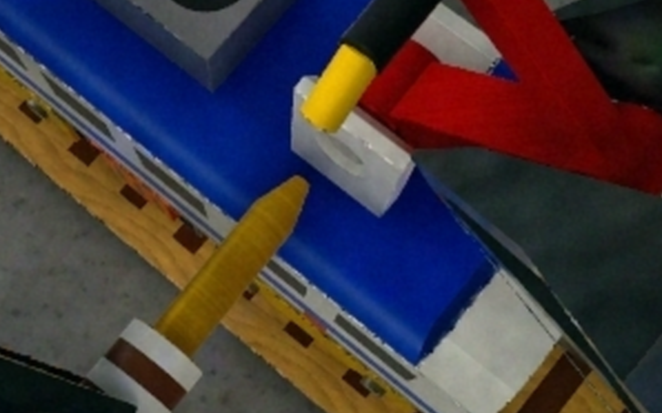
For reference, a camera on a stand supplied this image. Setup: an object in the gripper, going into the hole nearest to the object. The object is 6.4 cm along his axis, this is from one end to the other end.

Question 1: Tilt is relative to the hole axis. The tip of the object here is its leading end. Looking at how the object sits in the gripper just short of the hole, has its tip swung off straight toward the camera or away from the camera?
Its tip has swung 7° away from the camera.

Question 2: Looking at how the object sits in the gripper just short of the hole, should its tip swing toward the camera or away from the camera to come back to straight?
Its tip should swing 7° toward the camera.

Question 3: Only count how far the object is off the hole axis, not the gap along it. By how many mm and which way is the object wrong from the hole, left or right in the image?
2 mm left

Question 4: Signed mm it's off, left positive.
2 mm
